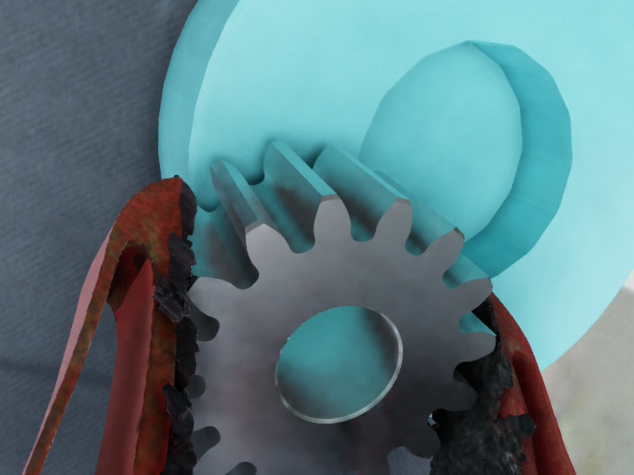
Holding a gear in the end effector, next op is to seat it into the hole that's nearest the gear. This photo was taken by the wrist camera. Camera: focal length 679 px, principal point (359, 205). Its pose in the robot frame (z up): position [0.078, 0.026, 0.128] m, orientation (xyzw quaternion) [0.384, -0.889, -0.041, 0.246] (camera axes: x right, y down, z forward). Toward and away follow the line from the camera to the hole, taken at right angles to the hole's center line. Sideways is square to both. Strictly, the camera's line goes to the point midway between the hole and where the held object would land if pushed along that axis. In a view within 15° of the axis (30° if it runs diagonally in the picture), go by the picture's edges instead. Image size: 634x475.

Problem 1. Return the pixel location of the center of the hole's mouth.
(472, 169)
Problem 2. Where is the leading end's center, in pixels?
(287, 277)
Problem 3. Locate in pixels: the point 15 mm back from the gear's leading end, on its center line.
(316, 324)
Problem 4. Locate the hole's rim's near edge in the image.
(380, 101)
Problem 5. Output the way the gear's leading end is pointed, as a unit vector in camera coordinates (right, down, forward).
[-0.34, -0.32, 0.89]
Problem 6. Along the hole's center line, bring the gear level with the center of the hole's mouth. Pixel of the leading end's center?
(275, 262)
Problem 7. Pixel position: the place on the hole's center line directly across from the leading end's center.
(493, 178)
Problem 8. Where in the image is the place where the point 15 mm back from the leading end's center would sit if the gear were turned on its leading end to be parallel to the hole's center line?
(323, 317)
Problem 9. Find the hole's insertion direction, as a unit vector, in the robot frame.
[0.00, 0.00, -1.00]
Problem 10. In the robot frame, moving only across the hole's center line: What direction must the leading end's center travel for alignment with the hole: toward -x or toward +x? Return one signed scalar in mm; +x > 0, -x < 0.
-14.1
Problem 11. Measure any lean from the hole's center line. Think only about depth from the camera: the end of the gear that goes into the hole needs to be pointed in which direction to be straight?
Toward the camera
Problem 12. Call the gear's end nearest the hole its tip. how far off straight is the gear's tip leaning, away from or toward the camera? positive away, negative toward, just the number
+2°
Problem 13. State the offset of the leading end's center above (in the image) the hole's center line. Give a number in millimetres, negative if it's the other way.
-30.7
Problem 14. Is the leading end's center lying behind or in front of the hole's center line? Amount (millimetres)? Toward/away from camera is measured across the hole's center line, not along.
In front, 22.5 mm
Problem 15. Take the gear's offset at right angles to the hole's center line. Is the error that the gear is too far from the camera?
No
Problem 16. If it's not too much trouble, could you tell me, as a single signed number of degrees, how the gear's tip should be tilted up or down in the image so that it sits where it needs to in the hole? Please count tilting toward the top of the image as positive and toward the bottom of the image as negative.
-5°
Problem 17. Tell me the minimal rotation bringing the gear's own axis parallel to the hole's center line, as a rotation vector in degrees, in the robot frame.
[5, 0, 0]
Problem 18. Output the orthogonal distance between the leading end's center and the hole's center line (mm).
38.0 mm
